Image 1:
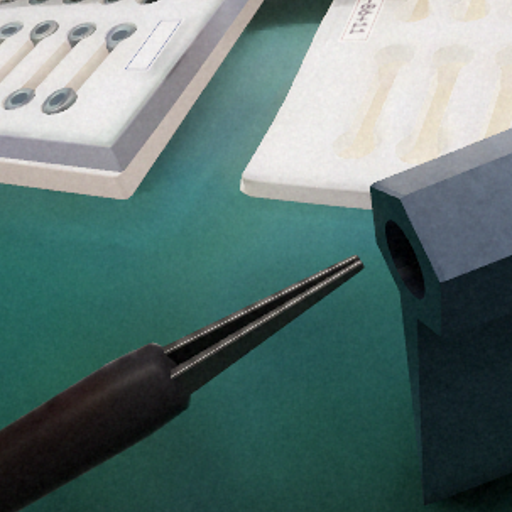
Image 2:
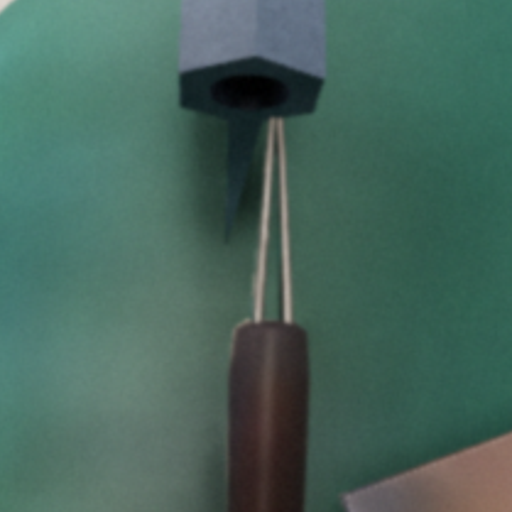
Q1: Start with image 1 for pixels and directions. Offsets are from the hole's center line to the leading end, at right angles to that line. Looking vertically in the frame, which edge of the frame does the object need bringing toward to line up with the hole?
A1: The bottom edge
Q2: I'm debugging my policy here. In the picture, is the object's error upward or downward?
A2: Upward
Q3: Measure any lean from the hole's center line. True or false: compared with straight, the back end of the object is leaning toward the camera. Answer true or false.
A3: false
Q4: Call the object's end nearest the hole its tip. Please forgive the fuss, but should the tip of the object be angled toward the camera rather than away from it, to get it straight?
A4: No
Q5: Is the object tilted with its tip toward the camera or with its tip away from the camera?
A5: It's tilted 11° with its tip toward the camera.
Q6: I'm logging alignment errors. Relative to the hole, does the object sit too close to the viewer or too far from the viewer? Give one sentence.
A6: It sits too close to the viewer.
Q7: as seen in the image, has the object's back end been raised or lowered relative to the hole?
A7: it's been lowered.
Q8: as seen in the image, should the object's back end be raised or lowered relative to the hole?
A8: it should be raised.
